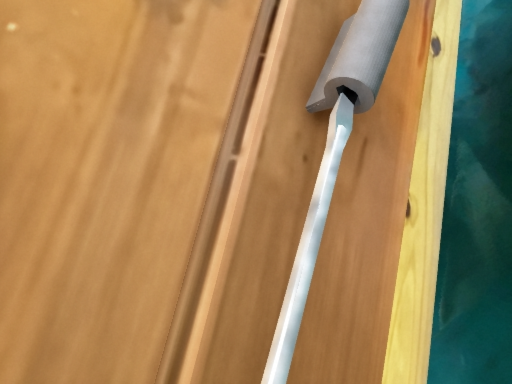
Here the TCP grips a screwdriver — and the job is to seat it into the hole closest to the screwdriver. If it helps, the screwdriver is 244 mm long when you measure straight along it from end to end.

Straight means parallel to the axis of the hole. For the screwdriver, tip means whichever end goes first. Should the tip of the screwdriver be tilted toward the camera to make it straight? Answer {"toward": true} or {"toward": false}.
{"toward": true}
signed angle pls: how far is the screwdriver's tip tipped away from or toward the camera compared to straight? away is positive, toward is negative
+6°
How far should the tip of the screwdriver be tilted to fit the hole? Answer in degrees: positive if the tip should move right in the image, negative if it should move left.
+5°
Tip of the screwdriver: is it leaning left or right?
Left.
